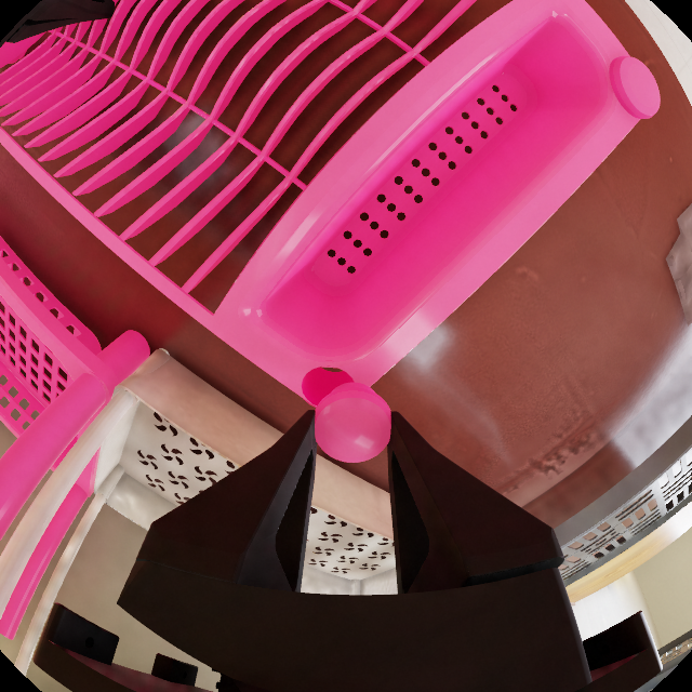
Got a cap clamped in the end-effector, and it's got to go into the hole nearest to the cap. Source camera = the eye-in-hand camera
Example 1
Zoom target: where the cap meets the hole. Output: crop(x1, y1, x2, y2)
crop(270, 320, 460, 510)
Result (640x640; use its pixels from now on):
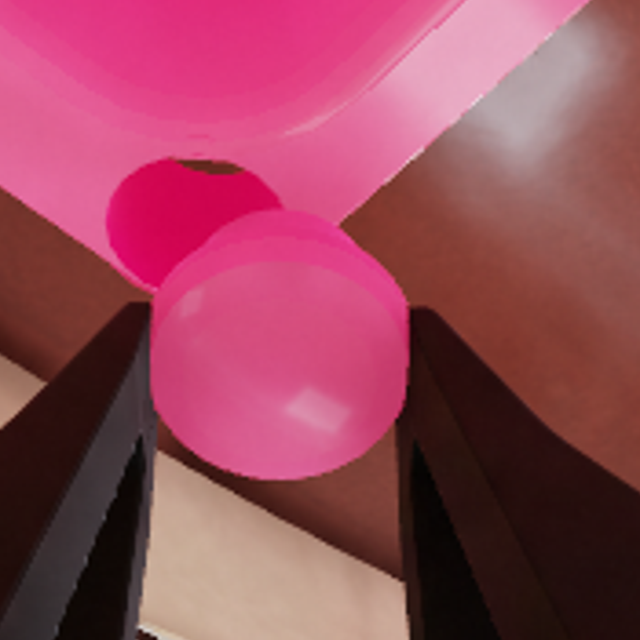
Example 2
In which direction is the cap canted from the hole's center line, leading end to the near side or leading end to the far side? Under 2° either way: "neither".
Far side
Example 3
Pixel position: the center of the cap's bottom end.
(280, 292)
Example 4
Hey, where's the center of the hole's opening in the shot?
(197, 230)
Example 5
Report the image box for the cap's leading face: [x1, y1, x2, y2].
[189, 208, 371, 370]
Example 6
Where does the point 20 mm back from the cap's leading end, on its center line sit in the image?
(278, 377)
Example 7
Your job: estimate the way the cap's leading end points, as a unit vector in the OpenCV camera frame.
[0.03, -0.27, 0.96]
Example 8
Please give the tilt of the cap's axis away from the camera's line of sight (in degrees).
27°
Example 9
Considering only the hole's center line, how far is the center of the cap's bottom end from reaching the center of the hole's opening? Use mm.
12 mm
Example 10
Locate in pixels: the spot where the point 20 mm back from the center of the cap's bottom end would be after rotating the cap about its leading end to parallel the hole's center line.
(274, 410)
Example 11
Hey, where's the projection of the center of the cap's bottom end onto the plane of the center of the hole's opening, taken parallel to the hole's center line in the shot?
(282, 235)
